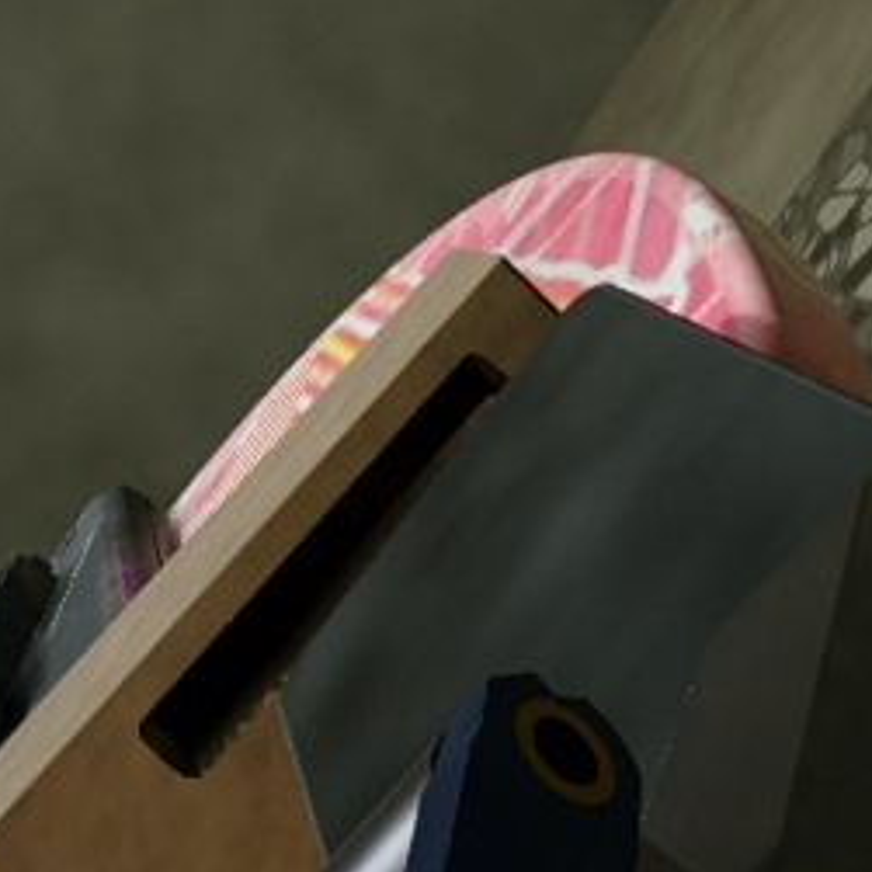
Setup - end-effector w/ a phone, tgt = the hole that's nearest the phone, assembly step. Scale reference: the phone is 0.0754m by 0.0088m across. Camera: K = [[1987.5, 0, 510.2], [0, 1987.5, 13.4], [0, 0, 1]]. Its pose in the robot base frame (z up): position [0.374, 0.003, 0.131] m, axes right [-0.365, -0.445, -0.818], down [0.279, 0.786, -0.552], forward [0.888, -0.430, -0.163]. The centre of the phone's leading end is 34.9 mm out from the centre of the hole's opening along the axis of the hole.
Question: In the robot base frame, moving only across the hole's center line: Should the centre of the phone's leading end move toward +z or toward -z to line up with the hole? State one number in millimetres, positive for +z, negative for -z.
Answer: +1.2
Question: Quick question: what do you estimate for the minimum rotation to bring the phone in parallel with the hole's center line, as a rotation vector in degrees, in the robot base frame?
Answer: [0, 0, 4]
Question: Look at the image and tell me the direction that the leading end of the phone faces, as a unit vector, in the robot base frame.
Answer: [0.95, -0.31, 0.00]
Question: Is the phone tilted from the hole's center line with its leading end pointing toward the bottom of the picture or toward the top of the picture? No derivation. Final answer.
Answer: up
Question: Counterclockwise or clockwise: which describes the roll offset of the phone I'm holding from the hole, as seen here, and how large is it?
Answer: Counterclockwise, 5°.
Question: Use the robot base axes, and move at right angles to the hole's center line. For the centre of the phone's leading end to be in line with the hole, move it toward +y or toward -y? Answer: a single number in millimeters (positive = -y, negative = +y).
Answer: -18.3
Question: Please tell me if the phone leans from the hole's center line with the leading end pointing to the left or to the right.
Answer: right
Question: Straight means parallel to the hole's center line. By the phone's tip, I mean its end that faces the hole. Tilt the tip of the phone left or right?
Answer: Left
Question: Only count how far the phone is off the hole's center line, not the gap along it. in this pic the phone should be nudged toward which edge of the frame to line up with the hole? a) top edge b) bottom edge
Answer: b
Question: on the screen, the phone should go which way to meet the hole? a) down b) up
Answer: a
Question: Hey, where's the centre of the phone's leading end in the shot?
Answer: x=453, y=493
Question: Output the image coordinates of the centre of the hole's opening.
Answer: x=337, y=560
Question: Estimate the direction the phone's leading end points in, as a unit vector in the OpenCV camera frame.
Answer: [-0.21, 0.02, 0.98]
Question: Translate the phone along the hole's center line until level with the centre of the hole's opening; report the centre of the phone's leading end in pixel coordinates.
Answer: x=406, y=461
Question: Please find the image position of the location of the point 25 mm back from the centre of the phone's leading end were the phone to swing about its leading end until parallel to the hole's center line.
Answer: x=495, y=522
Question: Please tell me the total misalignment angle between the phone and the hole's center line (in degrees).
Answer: 4°
